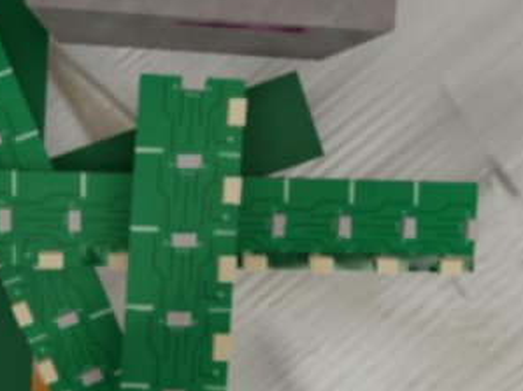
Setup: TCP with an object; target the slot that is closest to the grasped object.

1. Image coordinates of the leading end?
(193, 75)
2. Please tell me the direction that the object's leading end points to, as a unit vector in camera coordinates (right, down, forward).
[0.06, -1.00, 0.01]
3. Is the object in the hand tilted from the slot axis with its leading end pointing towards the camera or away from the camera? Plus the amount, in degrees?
away, 3°
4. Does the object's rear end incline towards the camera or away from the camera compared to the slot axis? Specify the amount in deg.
towards, 3°
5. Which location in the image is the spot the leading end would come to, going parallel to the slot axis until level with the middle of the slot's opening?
(195, 35)
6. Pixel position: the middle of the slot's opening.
(241, 26)
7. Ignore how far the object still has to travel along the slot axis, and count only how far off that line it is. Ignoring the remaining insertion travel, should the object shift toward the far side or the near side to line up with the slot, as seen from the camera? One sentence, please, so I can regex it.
It should shift toward the near side.
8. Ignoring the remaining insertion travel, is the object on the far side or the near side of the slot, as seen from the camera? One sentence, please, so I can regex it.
It is on the far side.
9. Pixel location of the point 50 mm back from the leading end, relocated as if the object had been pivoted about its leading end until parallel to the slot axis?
(183, 247)
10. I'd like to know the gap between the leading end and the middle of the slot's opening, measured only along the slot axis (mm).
11.5 mm
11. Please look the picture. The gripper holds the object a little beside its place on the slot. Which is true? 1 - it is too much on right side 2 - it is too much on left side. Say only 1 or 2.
2
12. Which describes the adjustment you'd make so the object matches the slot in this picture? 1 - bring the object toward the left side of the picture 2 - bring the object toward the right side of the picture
2
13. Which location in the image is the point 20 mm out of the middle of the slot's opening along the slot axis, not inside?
(236, 104)
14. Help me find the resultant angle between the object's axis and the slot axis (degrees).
3°
